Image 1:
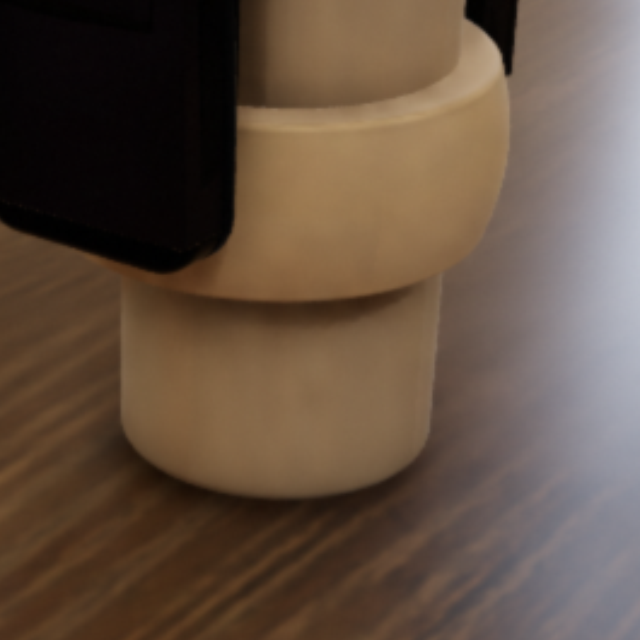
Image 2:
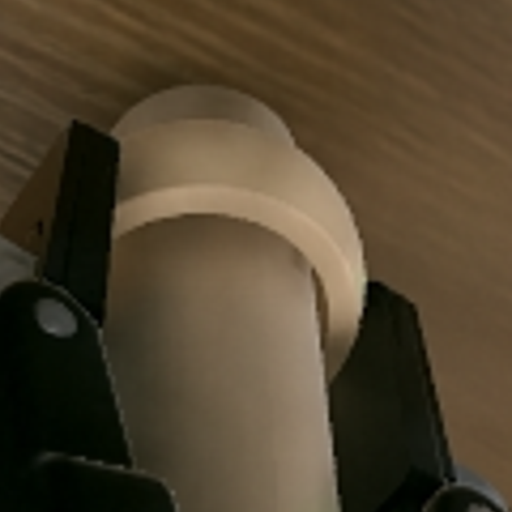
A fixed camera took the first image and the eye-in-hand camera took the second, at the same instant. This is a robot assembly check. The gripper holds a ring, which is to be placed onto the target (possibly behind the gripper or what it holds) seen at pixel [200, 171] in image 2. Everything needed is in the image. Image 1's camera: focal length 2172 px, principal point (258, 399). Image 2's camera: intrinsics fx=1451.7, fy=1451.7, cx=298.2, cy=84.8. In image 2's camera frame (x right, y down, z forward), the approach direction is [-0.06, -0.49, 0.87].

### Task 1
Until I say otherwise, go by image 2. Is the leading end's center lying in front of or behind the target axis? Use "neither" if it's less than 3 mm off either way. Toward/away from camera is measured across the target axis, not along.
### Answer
neither
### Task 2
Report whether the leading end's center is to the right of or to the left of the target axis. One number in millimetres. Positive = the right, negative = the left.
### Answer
0.0
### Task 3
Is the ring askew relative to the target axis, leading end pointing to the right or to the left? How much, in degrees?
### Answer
0°
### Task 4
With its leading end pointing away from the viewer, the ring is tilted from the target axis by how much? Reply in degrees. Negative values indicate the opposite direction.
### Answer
-1
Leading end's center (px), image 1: (264, 208)
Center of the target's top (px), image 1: (275, 416)
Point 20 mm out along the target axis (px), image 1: (284, 224)
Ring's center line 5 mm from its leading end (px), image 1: (266, 156)
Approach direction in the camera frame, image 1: [-0.04, 0.88, 0.47]
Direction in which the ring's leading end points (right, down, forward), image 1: [-0.04, 0.88, 0.48]
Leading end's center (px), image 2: (201, 244)
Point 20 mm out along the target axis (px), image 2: (201, 249)
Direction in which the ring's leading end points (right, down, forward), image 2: [-0.05, -0.49, 0.87]
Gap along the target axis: 21.5 mm
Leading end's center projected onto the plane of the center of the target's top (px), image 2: (200, 160)
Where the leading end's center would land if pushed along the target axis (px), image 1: (255, 415)
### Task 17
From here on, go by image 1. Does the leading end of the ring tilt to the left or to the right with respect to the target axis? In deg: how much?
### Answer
Left, 1°
